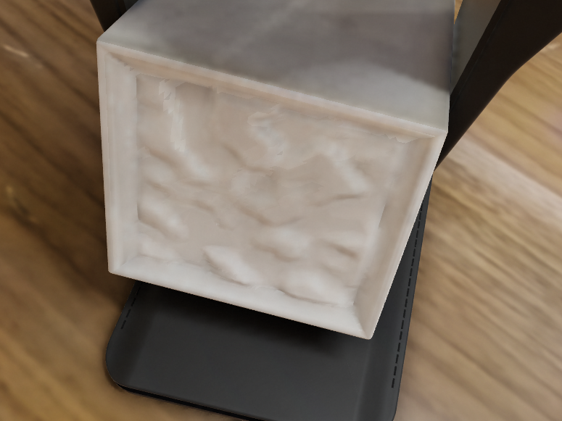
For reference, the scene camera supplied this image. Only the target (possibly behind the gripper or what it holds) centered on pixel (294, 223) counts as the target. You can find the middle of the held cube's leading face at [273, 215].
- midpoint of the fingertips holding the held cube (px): [289, 141]
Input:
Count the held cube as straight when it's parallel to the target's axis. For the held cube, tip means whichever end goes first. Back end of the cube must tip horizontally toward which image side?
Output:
Left
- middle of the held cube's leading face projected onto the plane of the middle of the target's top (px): [273, 235]
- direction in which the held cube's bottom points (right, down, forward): [-0.20, 0.77, 0.60]
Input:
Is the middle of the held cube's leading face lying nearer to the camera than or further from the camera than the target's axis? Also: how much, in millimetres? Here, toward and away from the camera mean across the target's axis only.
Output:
nearer, 3 mm
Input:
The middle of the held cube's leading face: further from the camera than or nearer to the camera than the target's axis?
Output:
nearer
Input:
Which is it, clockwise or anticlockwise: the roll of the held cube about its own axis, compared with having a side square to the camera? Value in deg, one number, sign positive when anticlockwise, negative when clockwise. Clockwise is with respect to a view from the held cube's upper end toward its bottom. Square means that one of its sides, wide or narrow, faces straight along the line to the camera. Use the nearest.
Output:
-8
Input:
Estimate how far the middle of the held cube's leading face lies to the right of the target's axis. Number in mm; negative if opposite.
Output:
-5
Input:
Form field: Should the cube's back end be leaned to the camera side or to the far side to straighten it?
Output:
The back end should be leaned 16° to the camera side.
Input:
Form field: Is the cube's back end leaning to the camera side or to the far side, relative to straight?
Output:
The back end leans 16° to the far side.
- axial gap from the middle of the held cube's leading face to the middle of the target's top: 10 mm
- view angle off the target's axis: 29 deg
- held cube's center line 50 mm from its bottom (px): [307, 22]
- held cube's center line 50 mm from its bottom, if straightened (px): [271, 67]
